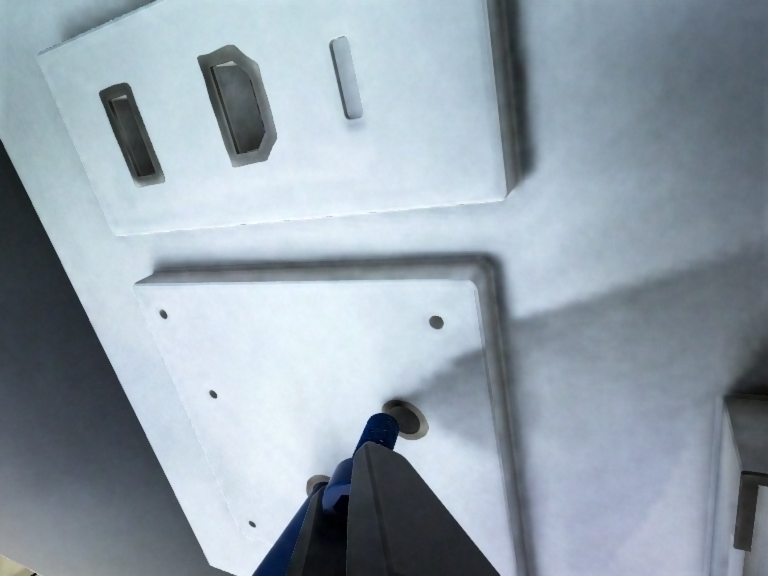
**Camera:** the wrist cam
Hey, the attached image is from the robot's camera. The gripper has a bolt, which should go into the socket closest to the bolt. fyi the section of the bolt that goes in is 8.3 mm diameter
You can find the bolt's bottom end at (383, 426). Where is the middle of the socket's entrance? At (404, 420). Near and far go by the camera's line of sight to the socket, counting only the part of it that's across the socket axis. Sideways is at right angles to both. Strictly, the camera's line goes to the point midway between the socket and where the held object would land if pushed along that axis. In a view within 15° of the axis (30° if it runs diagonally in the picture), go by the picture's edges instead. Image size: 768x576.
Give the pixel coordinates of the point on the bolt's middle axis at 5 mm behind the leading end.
(379, 437)
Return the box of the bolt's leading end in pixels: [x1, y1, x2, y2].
[367, 411, 399, 440]
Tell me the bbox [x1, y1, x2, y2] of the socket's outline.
[388, 406, 420, 434]
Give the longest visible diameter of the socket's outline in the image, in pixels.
35 px
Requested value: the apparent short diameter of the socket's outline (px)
24 px
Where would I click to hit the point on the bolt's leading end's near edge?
(390, 413)
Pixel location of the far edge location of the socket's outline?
(397, 430)
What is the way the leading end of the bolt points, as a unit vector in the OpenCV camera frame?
[0.21, -0.30, 0.93]
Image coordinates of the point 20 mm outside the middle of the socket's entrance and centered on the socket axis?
(369, 478)
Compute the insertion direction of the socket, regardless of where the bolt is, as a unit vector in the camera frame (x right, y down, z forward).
[0.42, -0.42, 0.80]
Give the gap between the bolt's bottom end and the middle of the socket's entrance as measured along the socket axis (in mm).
4 mm
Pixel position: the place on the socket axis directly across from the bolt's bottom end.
(397, 431)
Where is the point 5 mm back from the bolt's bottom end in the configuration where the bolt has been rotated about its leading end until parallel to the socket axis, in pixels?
(374, 439)
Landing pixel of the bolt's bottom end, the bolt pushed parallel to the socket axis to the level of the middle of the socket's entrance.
(390, 415)
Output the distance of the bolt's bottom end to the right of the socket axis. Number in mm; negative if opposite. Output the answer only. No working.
-4
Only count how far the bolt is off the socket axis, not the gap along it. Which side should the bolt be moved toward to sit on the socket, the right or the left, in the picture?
right
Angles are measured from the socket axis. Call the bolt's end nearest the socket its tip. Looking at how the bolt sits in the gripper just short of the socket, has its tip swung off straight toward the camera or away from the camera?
Its tip has swung 14° away from the camera.
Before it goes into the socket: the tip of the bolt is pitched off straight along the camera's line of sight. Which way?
Away from the lens
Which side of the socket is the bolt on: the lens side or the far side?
the far side
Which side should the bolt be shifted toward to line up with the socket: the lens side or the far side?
the lens side
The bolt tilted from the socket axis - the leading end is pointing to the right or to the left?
Left
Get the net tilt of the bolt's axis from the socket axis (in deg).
16°
